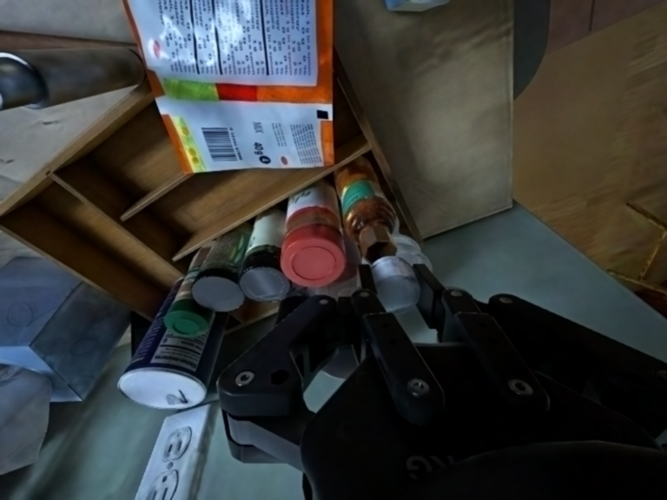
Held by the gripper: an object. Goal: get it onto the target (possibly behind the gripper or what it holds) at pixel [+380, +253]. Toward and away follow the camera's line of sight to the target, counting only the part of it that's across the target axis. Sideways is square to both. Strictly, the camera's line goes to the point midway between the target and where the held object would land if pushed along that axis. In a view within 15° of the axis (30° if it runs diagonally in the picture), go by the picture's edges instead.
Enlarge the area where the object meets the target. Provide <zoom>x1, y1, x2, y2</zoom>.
<zoom>330, 200, 460, 330</zoom>
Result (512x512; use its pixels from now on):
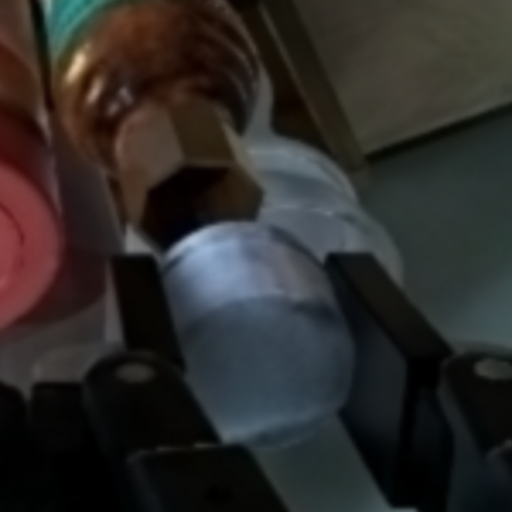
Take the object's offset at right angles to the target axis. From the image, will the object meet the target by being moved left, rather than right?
Yes
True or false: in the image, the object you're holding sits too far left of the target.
False
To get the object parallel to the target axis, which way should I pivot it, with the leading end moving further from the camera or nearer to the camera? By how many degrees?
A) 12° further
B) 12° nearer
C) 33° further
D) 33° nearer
B
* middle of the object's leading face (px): x=235, y=303
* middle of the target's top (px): x=197, y=210
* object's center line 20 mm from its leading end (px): x=259, y=377
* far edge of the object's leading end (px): x=259, y=376
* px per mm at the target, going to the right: 5.7
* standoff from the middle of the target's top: 26.5 mm
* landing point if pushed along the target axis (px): x=200, y=201
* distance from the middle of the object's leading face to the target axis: 2.1 mm
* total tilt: 12°
